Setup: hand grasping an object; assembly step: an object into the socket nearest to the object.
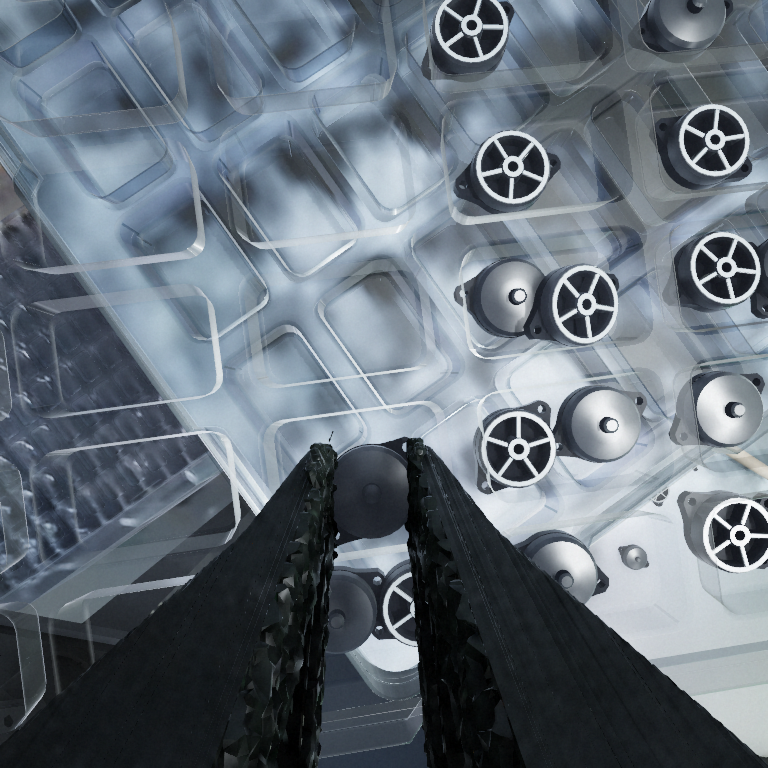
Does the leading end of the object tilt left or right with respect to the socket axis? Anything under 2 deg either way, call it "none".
none
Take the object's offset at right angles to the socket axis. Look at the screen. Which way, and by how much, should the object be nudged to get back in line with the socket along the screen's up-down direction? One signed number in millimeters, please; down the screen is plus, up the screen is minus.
-3 mm
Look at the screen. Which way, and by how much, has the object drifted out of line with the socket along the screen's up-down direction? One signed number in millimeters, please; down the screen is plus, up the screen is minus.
+3 mm
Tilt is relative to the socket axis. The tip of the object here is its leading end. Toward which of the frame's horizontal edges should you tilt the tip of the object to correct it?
Toward the top edge
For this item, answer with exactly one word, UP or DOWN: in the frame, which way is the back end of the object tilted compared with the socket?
UP
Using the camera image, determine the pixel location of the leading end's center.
(371, 489)
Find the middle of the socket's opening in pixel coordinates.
(359, 468)
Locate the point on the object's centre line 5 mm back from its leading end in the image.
(371, 492)
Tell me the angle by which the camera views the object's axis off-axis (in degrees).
6
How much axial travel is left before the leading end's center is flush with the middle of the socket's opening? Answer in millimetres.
Hard to tell from nearly end-on: about 0 to 10 mm. A side view would settle it.
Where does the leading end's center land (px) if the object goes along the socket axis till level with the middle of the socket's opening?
(370, 483)
